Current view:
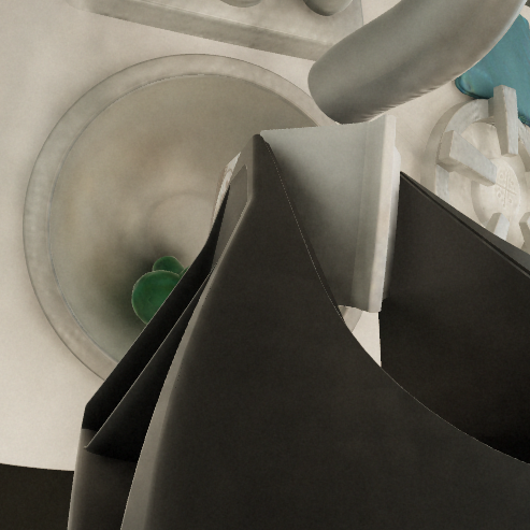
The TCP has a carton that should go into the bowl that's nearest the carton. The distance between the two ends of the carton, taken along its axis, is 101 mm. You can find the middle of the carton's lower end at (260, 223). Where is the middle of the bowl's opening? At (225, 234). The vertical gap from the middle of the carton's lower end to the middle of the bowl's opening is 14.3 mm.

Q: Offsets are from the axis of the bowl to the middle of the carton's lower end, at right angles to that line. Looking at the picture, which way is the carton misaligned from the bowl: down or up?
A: Up

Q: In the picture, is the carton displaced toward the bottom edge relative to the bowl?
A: No

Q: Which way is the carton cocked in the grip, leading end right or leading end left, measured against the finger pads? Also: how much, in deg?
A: 4 deg right

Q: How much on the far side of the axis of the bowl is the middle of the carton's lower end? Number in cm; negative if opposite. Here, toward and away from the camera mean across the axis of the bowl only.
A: 0.9

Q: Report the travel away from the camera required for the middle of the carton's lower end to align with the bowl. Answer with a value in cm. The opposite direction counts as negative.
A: -0.9

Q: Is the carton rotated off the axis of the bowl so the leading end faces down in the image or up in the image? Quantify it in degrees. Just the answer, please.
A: 0 deg

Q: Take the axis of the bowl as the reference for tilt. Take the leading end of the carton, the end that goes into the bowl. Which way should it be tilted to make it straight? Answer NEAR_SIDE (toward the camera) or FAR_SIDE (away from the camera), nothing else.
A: NEAR_SIDE

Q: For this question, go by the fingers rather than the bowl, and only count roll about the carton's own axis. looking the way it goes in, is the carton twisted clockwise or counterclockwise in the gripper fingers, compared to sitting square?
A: counterclockwise
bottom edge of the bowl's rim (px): (233, 391)
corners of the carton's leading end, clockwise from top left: (220, 168), (312, 185), (300, 275), (203, 261)
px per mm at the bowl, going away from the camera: 2.3
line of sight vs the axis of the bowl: 21 deg
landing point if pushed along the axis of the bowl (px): (245, 224)
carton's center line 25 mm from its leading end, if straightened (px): (291, 221)
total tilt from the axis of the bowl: 13 deg
